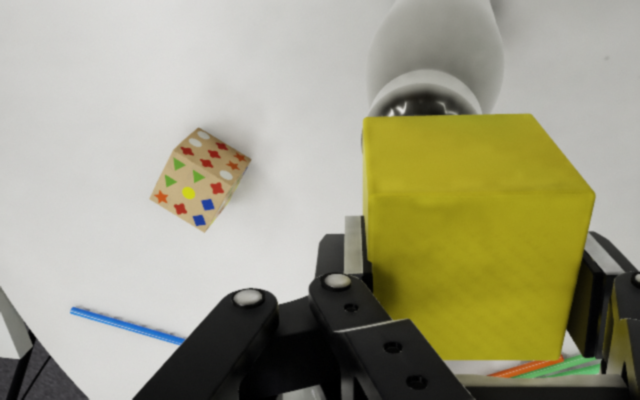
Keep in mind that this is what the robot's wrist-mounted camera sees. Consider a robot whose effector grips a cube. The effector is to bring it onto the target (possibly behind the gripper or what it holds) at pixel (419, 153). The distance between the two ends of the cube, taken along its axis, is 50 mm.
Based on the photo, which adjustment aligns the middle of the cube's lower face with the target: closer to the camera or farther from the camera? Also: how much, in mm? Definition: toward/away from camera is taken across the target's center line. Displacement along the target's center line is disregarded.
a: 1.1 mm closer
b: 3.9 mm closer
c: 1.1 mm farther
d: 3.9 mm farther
b

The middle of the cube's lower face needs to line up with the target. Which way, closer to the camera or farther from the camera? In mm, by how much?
3.9 mm closer

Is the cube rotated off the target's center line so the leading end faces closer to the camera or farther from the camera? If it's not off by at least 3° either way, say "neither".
neither

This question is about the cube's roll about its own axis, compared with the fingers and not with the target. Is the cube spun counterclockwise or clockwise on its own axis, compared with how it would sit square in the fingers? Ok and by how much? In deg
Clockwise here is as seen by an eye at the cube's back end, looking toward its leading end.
0.4° clockwise

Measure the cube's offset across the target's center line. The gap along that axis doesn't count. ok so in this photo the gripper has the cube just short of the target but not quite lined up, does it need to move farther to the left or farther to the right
farther to the left

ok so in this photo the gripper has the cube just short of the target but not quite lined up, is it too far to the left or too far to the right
too far to the right

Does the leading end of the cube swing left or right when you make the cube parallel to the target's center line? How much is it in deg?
9.9° right

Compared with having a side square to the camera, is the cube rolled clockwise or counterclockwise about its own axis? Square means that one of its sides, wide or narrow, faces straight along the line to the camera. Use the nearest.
Clockwise
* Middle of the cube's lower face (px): (441, 188)
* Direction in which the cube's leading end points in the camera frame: [0.04, -0.48, 0.88]
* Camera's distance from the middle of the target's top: 19.9 cm
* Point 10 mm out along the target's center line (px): (417, 165)
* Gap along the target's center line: 17.1 mm
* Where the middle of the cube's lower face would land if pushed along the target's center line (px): (443, 166)
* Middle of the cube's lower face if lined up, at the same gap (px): (416, 174)
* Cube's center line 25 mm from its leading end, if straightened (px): (439, 226)
